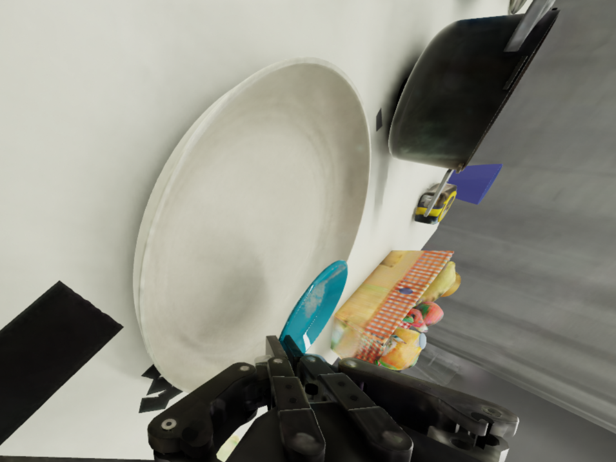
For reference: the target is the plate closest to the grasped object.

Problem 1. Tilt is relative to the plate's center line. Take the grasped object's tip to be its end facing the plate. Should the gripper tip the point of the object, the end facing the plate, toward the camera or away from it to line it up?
Away from it
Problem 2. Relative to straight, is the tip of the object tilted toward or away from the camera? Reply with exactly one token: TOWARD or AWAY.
TOWARD
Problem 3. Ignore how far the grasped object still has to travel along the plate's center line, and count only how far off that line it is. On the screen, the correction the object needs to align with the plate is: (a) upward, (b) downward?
(a) upward
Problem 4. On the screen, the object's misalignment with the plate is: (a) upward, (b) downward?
(b) downward
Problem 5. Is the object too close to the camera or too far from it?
Too far
